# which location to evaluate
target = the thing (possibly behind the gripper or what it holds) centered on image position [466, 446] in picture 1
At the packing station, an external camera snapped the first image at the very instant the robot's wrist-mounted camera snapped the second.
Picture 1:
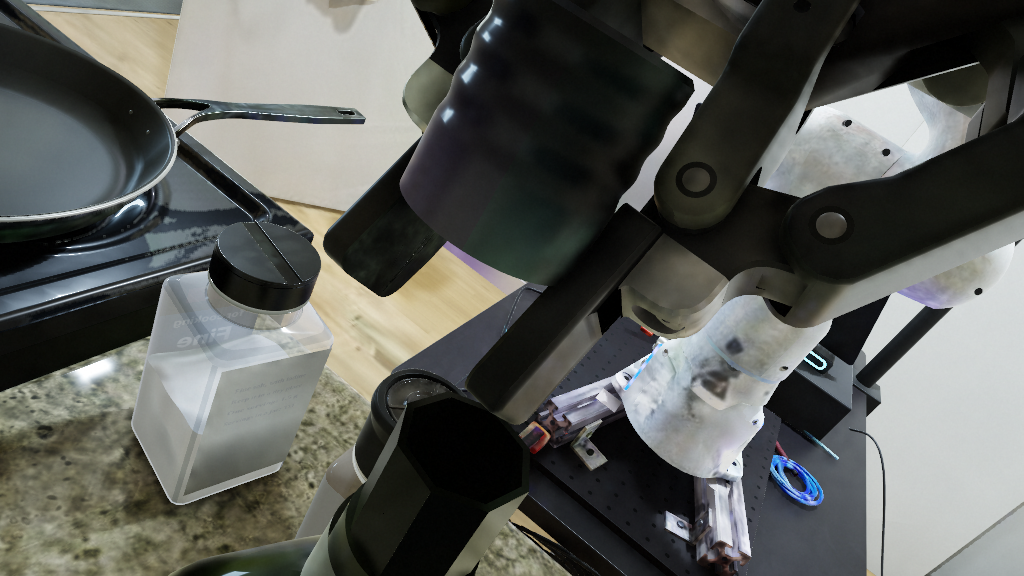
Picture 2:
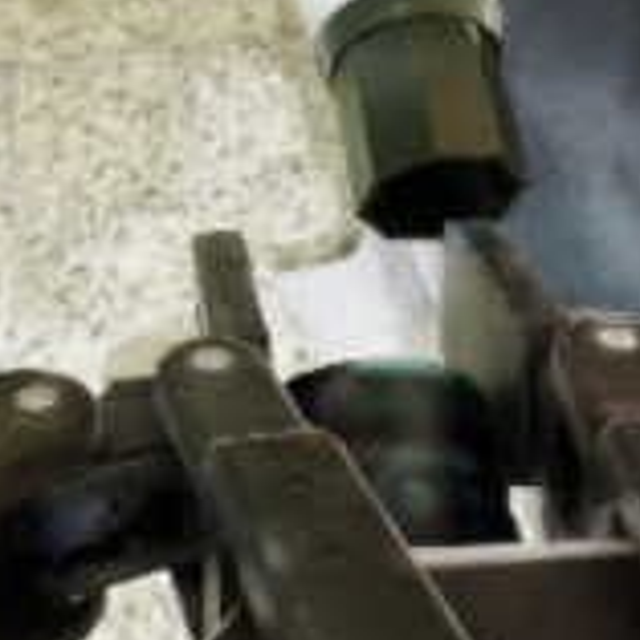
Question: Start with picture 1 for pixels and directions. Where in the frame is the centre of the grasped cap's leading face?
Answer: (488, 226)

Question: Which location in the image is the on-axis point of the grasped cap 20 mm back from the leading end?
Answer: (553, 114)

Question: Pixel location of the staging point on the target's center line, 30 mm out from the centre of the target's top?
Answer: (545, 318)

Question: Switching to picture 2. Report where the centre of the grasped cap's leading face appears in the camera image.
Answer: (366, 420)

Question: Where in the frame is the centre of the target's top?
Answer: (442, 200)

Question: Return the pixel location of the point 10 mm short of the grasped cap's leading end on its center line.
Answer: (379, 489)

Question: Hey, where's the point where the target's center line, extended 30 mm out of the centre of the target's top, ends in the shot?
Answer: (484, 385)

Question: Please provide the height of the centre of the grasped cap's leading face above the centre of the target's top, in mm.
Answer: 35 mm

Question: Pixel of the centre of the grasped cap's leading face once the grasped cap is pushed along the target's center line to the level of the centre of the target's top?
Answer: (330, 199)

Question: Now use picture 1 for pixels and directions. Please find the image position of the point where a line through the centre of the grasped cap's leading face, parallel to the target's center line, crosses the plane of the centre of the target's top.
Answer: (410, 378)

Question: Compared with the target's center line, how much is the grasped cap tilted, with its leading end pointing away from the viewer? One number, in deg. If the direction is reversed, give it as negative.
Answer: -8

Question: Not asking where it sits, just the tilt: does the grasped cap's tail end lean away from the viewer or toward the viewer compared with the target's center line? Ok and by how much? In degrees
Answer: away, 8°

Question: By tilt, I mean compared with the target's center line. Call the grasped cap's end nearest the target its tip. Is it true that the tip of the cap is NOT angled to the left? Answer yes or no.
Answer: no

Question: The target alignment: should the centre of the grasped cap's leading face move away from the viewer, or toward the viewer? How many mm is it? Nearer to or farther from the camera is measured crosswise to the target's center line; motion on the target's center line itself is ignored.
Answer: toward, 9 mm

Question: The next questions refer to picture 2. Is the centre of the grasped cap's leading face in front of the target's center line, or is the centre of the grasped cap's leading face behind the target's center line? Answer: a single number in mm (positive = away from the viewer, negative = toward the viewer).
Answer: -6

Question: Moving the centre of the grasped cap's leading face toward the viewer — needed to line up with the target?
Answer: no
